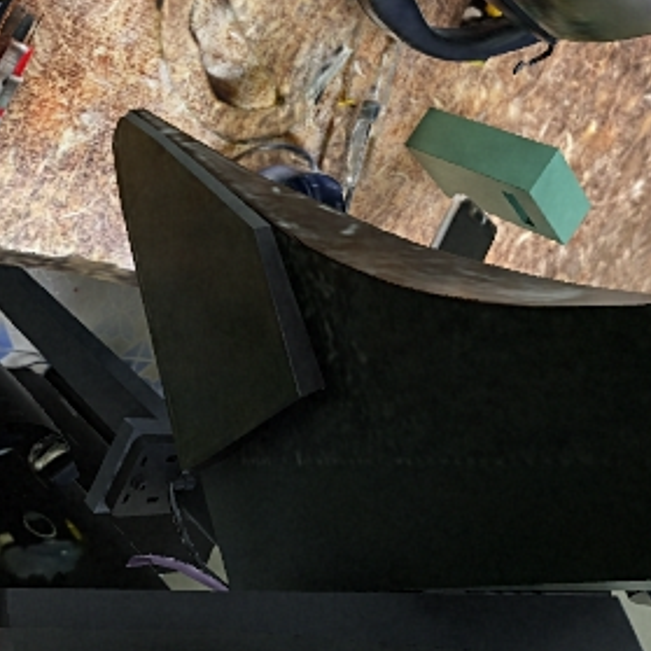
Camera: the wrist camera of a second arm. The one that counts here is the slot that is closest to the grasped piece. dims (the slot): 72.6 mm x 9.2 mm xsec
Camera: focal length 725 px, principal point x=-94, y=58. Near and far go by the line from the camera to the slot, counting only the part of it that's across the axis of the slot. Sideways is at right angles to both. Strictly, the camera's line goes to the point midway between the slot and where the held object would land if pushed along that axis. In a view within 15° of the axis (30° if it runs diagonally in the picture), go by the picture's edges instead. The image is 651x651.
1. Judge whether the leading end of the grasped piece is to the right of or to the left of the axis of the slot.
Left
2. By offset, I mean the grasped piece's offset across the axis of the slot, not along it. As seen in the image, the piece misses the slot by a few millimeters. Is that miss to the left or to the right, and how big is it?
To the left, 22 mm
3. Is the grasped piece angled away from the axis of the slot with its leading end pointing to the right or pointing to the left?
Left
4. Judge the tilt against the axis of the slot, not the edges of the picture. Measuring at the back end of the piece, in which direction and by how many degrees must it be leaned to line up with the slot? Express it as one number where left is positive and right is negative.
+6.0°
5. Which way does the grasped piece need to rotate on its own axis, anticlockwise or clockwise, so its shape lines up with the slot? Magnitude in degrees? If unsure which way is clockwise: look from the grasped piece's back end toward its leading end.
Clockwise, 5.7°
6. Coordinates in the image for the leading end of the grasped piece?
x=478, y=209
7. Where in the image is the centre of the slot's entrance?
x=518, y=209
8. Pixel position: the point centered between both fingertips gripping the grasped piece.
x=440, y=300
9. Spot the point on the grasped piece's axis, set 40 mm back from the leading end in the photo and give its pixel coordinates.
x=457, y=251
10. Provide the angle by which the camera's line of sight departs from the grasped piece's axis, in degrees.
74.4°
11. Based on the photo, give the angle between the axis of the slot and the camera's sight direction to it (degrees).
76.0°
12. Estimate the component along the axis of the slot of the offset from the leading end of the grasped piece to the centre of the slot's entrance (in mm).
19 mm
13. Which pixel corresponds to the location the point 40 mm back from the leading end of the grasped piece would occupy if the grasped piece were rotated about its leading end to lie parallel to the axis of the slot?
x=452, y=248
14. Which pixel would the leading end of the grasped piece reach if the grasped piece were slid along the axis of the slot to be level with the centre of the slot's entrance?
x=490, y=191
